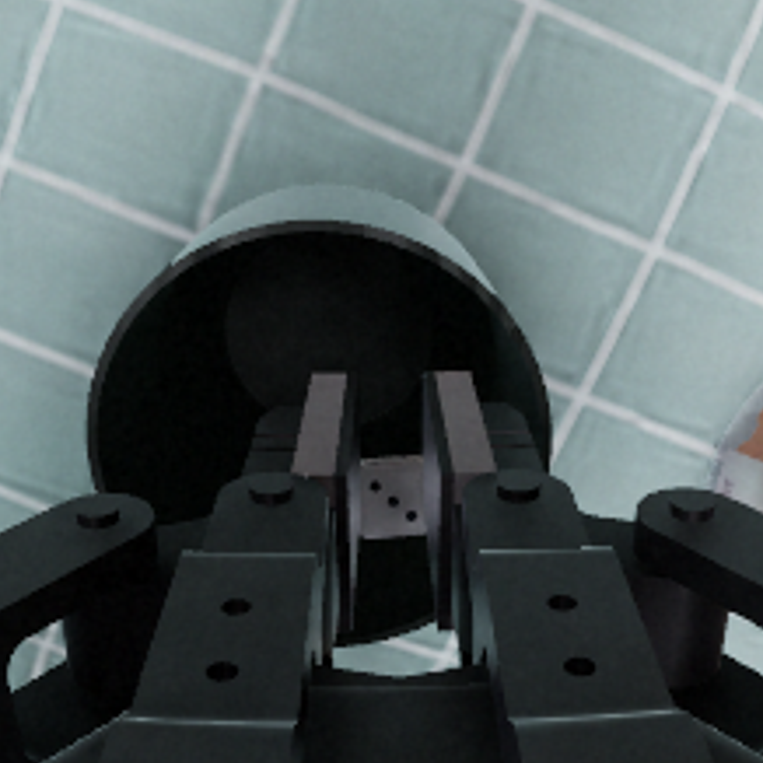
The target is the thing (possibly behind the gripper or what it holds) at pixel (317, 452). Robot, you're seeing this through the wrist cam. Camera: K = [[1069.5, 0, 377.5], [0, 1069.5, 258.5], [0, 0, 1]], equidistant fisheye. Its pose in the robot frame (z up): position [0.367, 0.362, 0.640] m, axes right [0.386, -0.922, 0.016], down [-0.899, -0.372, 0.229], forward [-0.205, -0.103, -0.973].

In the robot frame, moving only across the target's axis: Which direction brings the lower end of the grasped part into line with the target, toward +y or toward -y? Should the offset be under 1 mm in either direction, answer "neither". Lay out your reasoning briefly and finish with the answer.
Move to the right ≈ -12.0 mm, along [0.37, -0.93, 0.00]
Move away from the viewer ≈ -4.6 mm, along [-0.93, -0.37, 0.00]
y: -12.0 × -0.93 + -4.6 × -0.37 = 12.9 mm
=> +y

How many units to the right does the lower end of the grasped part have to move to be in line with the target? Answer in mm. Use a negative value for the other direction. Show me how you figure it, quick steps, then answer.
Leading end at [392, 490], target at [317, 452]
Gap along the axis ≈ 4.7 mm
Pushed straight in, it lands at [391, 478]
Its miss has a component of 74.0 px to the right
Scale that way ≈ 6.18 px/mm
Offset = 74.0 / 6.18 = 12.0 mm
=> -12.0

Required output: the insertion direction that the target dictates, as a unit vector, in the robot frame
[0.00, 0.00, -1.00]

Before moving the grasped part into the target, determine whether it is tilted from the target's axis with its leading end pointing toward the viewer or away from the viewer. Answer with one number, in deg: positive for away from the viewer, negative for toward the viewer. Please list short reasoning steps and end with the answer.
Leading end at [392, 490]
10 mm back along its center line: [393, 500]
If it were straight, that would be at [393, 519]
The difference has a component of 18.0 px toward the viewer
At about 5.91 px/mm, that's 18.0 / 5.91 = 3.0 mm
Its rear end leans asin(3.0 / 10) = 17° that way, so its leading end points away from the viewer
=> 17

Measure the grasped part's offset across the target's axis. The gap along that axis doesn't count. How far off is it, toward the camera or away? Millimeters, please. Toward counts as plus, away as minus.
-4.6 mm

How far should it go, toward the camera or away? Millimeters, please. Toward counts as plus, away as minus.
+4.6 mm

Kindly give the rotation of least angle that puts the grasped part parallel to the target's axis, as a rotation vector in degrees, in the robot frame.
[8, -16, 0]
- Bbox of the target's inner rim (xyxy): [97, 230, 540, 639]
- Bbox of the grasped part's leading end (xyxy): [353, 452, 430, 528]
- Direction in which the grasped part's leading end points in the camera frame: [0.00, 0.08, 1.00]
